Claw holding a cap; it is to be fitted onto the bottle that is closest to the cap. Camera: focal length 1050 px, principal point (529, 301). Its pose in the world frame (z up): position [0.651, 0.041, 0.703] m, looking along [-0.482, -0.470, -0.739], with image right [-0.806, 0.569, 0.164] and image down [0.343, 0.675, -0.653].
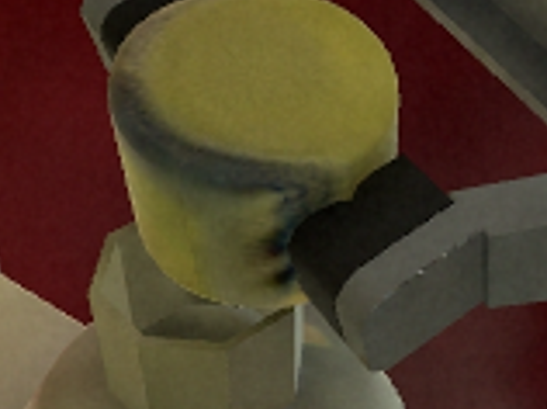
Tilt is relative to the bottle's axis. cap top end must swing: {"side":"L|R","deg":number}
{"side":"R","deg":2.5}
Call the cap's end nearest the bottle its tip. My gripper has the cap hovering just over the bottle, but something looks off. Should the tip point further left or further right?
Further left.
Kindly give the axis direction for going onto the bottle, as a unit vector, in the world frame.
[0.00, 0.00, -1.00]
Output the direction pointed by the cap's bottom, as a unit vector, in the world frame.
[-0.09, -0.10, -0.99]
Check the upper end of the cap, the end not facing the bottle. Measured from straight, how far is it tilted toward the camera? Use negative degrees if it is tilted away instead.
7.1°
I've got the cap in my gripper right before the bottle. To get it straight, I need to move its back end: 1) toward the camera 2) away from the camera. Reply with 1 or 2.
2
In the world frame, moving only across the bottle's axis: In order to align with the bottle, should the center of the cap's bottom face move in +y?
Yes
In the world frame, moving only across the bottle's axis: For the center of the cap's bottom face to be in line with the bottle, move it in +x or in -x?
+x
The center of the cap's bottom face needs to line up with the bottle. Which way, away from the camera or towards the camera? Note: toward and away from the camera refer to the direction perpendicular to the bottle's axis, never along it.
Towards
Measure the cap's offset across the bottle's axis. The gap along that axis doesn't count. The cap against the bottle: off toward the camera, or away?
away
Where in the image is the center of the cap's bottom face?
(268, 209)
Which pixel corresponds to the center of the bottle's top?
(200, 271)
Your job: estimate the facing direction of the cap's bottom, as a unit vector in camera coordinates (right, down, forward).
[-0.15, 0.55, 0.82]
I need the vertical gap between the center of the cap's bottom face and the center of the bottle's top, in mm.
5.9 mm
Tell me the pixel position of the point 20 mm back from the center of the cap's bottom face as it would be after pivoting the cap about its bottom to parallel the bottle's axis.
(265, 92)
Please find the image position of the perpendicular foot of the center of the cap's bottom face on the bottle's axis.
(197, 241)
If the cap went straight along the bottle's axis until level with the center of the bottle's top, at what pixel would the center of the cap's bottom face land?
(269, 239)
